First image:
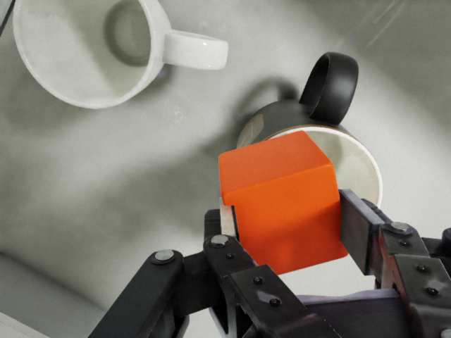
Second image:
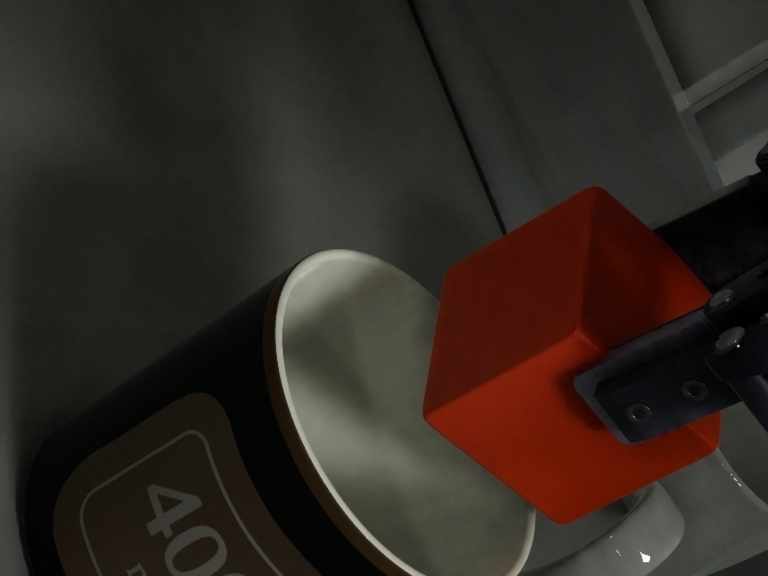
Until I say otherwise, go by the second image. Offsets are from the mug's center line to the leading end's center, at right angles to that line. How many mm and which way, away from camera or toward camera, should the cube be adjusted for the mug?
26.9 mm toward the camera.

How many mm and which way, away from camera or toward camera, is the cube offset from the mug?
26.9 mm away from the camera.

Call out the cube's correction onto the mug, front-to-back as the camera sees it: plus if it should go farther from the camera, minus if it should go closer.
-26.9 mm

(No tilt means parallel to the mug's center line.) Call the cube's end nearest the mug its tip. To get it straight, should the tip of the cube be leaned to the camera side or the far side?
Lean it 5° to the camera side.

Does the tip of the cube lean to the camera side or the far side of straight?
It leans to the far side, by 5°.

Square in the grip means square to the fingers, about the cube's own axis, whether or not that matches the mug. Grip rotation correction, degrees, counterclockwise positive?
-13°

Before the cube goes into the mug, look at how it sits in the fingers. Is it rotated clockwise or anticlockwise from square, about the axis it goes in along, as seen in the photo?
It's rotated anticlockwise from square.
